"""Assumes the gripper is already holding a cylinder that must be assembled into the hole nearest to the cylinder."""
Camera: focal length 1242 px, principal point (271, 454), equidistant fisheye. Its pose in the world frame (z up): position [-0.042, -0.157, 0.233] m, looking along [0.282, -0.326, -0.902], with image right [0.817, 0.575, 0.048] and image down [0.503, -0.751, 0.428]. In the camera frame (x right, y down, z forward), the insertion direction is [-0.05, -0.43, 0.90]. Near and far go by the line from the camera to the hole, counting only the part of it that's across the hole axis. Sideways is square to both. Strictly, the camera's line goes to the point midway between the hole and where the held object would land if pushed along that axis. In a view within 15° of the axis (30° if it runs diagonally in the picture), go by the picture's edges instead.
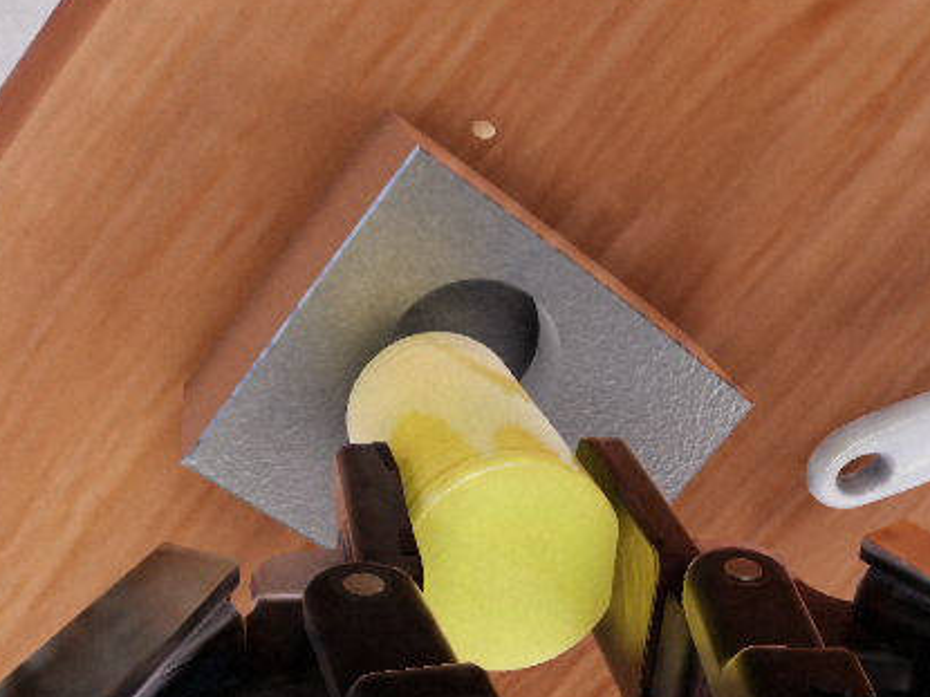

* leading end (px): (433, 415)
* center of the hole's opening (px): (472, 366)
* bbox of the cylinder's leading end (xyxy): [346, 330, 518, 496]
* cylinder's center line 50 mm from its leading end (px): (496, 538)
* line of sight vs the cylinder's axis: 21 degrees
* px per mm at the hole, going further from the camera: 5.3
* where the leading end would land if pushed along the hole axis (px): (425, 397)
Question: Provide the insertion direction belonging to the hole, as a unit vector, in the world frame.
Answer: [0.00, 0.00, -1.00]
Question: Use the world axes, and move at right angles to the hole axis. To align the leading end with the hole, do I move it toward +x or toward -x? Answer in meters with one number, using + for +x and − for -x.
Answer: 0.0033
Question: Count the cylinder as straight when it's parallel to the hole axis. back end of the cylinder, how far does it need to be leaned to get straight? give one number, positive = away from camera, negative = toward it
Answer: +4°
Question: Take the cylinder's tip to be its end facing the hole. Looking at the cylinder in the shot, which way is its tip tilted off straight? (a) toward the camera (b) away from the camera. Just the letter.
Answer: b
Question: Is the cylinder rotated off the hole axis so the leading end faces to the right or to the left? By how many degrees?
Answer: left, 2 degrees
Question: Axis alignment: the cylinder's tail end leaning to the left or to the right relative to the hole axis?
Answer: right
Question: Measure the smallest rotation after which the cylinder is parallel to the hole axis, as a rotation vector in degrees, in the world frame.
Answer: [4, 3, 0]
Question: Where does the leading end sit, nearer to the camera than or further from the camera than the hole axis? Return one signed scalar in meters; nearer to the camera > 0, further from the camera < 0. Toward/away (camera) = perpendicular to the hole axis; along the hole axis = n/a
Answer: -0.0015
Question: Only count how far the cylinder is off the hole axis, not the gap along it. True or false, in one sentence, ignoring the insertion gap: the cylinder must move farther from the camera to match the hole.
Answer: False, it must not move farther from the camera.
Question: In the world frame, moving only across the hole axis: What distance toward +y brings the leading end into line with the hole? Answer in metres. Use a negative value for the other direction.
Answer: 0.0092
